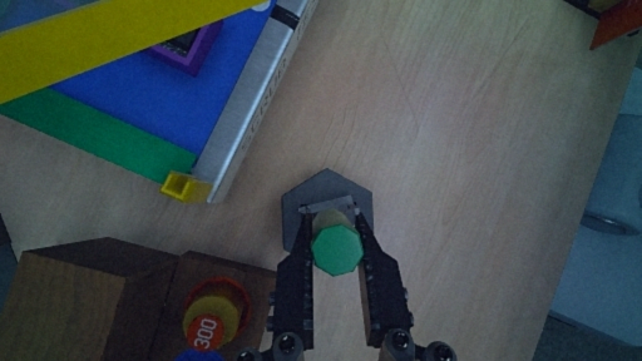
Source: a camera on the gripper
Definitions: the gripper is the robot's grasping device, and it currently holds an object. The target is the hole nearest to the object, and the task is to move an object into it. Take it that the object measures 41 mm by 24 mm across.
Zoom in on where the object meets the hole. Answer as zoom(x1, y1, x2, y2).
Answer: zoom(290, 160, 450, 320)
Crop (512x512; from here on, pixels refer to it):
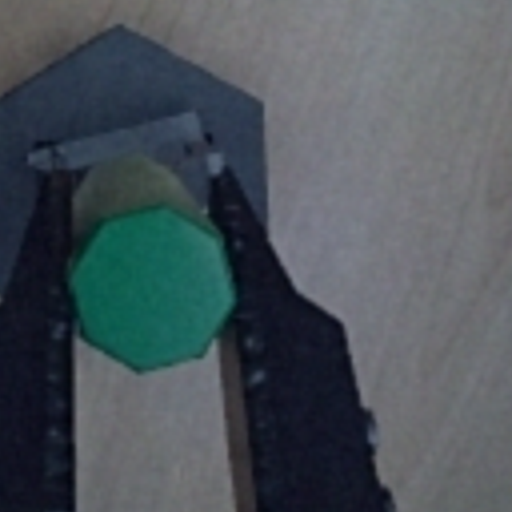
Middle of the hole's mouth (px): [126, 193]
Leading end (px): [122, 180]
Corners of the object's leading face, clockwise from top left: [24, 151], [195, 108], [220, 209], [49, 252]
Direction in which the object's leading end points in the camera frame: [-0.02, -0.01, 1.00]

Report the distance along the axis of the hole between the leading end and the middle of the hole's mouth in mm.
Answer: Can't tell exactly when looking along the axis: about 0 to 23 mm. A side view would settle it.
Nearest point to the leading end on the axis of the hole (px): [130, 194]
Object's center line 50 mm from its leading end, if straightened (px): [167, 197]

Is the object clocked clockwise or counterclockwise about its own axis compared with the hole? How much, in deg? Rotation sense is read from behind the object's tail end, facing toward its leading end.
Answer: Counterclockwise, 12°

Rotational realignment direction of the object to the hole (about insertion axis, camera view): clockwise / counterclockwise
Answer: clockwise

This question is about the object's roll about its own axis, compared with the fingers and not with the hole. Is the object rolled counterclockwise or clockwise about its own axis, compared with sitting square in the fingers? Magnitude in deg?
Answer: Counterclockwise, 13°

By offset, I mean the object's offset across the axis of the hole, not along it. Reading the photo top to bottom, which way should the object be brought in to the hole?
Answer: Toward the bottom

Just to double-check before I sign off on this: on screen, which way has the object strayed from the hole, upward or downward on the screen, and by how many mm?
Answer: Upward, 3.2 mm

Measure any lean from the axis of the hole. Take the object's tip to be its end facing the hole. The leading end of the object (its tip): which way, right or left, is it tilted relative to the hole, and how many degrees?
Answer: Right, 7°

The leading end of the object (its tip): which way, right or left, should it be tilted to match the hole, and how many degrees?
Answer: Left, 7°

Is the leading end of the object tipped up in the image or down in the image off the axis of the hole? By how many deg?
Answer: Up, 3°

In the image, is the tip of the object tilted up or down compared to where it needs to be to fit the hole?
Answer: up
